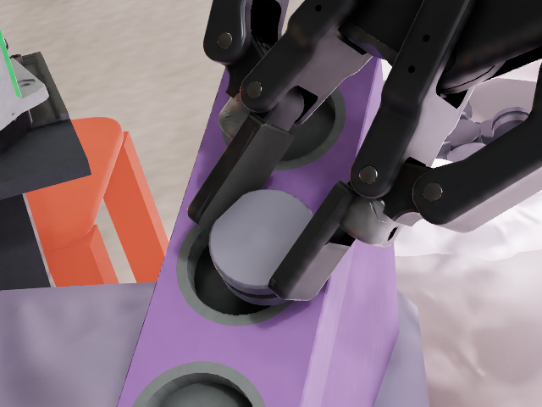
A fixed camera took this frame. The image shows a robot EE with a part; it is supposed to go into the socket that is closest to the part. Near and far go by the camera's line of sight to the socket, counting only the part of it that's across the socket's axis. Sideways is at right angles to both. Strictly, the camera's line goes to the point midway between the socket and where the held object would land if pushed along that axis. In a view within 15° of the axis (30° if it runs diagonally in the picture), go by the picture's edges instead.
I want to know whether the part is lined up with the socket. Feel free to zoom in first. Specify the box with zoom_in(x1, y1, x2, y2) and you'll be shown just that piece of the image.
zoom_in(110, 110, 380, 380)
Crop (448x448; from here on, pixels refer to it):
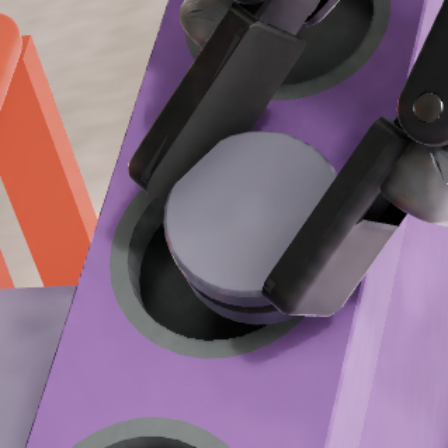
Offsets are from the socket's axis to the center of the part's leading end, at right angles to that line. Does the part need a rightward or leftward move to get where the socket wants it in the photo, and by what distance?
Leftward, 9 mm
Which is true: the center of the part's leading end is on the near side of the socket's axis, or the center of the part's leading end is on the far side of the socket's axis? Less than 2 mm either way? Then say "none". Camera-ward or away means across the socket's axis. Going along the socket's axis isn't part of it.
Near side
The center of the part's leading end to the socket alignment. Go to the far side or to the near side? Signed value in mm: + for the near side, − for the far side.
-4
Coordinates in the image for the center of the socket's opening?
(220,250)
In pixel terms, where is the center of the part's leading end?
(266,245)
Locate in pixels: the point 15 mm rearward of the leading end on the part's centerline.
(253,211)
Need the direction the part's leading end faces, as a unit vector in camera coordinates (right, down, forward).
[0.16, 0.47, 0.87]
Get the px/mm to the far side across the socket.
4.5
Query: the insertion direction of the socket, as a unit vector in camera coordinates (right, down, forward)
[0.17, 0.48, 0.86]
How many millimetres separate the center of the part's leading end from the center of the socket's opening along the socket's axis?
2 mm
